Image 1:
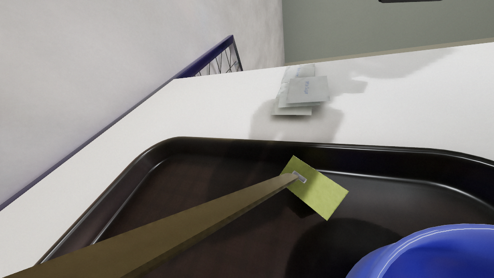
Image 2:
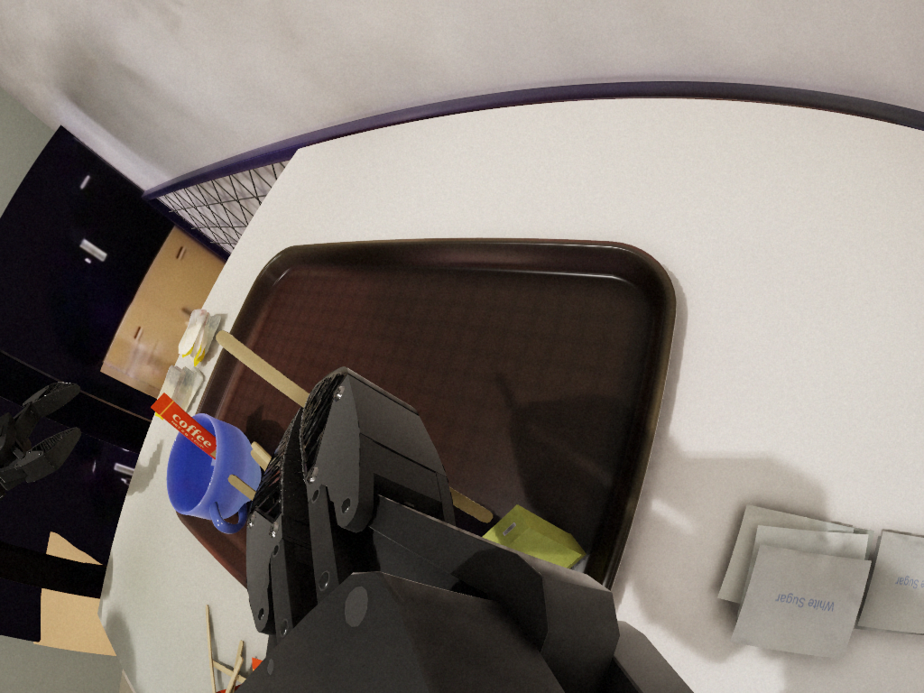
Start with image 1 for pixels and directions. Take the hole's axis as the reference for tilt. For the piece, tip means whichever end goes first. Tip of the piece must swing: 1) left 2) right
1

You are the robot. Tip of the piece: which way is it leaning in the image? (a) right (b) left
a

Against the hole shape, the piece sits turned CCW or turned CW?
CCW

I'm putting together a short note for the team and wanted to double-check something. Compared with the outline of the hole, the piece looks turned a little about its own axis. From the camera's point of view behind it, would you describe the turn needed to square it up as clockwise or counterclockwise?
Clockwise

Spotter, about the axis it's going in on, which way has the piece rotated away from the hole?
Counterclockwise

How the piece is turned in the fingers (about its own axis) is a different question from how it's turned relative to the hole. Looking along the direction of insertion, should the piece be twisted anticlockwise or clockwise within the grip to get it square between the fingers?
clockwise

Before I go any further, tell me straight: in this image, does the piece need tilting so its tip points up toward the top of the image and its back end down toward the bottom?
No

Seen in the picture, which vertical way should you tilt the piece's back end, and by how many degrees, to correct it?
Up, 10°
